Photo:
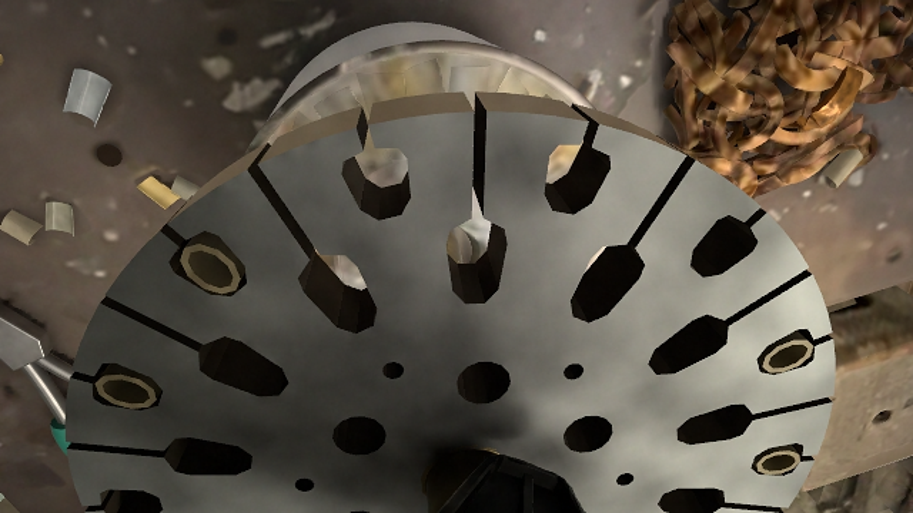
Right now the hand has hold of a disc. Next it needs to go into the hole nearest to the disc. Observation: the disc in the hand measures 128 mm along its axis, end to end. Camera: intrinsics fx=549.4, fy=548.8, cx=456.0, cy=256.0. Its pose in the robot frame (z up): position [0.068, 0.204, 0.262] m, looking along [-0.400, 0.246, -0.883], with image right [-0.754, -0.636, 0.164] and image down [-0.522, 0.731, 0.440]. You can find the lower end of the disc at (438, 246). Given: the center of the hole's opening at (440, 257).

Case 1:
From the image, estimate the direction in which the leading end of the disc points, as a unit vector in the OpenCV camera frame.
[-0.09, -0.46, 0.88]

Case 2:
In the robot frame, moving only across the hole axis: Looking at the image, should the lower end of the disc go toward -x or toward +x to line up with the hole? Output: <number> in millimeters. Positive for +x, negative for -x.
-4.4

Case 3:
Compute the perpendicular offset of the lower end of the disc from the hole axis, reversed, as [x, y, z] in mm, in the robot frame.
[-4.4, 3.5, 0.0]

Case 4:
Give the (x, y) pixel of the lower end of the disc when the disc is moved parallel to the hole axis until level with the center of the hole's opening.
(436, 242)

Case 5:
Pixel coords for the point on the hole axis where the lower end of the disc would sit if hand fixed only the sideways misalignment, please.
(441, 262)

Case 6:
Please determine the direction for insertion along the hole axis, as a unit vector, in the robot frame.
[0.00, 0.00, -1.00]

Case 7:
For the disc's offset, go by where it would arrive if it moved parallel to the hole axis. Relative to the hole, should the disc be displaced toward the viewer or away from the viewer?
Away from the viewer

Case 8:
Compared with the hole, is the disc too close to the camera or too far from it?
Too close

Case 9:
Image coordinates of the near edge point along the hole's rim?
(429, 223)

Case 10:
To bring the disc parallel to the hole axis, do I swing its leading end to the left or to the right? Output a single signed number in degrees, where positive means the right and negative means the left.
-4

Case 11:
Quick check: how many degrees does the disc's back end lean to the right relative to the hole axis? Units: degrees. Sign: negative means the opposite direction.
-4

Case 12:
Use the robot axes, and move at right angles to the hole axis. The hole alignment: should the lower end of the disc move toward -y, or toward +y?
+y

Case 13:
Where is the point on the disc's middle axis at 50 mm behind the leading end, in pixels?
(451, 341)

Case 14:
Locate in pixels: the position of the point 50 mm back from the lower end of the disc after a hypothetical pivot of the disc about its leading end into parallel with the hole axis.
(466, 337)

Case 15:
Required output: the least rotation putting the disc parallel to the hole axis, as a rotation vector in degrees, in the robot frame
[4, -3, 0]

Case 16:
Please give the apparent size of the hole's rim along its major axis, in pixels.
78 px

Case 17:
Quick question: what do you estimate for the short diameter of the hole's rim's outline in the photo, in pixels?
68 px
